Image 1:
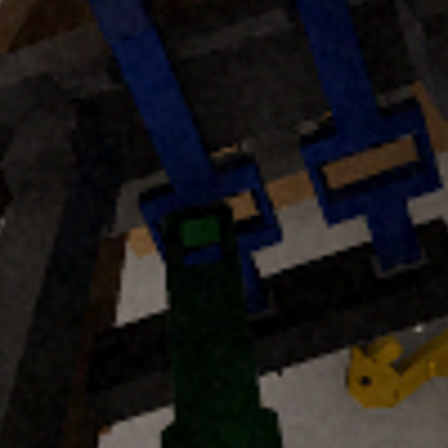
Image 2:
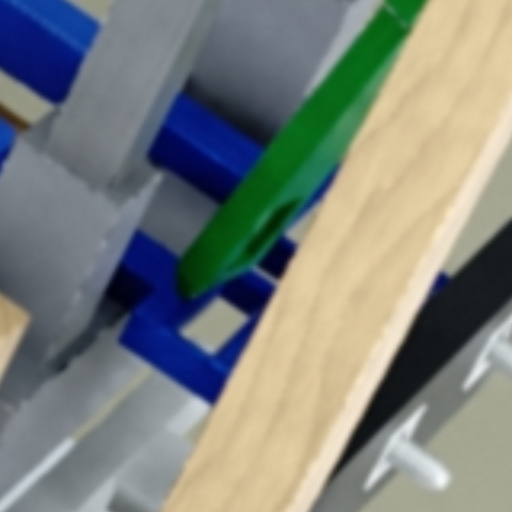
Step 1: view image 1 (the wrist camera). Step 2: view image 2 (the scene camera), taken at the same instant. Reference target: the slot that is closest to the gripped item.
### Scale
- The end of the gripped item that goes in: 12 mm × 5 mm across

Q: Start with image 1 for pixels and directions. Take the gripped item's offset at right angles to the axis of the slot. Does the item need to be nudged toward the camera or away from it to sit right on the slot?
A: Away from it

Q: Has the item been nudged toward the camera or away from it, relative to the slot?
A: Toward it

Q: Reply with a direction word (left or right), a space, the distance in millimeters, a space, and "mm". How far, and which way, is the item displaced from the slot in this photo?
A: left 2 mm

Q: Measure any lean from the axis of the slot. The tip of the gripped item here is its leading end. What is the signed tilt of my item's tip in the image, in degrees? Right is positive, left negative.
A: -3°

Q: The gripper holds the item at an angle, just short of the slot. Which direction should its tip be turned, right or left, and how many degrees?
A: Right, 3 degrees

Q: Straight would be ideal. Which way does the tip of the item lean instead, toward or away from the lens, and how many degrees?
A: Toward the lens, 9°

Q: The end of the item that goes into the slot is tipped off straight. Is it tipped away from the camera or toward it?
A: toward

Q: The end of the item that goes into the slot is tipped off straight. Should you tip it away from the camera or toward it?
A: away

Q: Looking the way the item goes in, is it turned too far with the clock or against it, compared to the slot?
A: With it

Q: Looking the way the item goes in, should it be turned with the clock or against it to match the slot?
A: Against it
